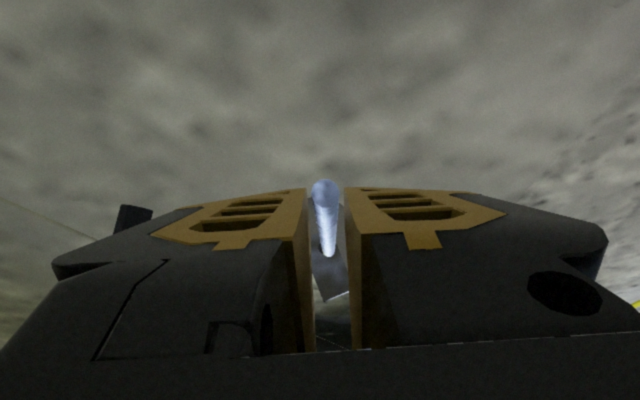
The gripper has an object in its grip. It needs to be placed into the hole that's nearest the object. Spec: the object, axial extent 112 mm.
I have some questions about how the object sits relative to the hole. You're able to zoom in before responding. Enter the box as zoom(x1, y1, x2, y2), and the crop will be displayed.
zoom(270, 210, 370, 310)
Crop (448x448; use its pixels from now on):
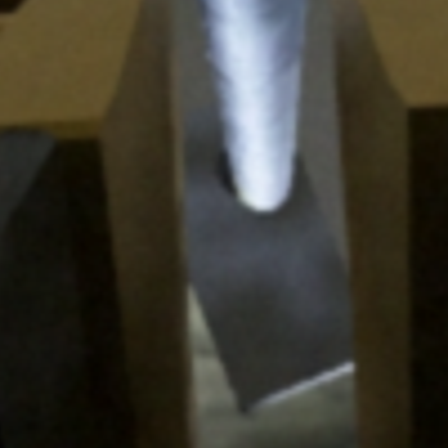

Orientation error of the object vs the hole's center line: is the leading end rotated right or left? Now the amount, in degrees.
0.1 deg left

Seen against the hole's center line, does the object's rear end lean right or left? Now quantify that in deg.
0.1 deg right

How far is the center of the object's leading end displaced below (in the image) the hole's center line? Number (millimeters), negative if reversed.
+2.5

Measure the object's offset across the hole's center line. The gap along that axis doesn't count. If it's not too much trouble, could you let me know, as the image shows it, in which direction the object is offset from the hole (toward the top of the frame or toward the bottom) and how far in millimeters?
Toward the bottom of the frame, 2.5 mm

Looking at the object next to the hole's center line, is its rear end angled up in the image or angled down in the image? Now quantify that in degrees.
4.5 deg up

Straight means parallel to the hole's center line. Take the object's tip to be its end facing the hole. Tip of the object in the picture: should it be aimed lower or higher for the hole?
higher

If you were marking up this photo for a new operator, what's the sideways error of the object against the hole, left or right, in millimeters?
Right, 2.9 mm

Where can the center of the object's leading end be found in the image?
[262, 181]

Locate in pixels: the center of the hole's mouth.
[242, 169]

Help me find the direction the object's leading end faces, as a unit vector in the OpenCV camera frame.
[0.03, 0.24, 0.97]

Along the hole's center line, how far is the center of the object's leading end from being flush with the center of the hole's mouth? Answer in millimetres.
Unclear from nearly end-on: about 17 to 41 mm. A look from the side would settle it.

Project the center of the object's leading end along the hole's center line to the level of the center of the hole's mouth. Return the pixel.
[265, 189]
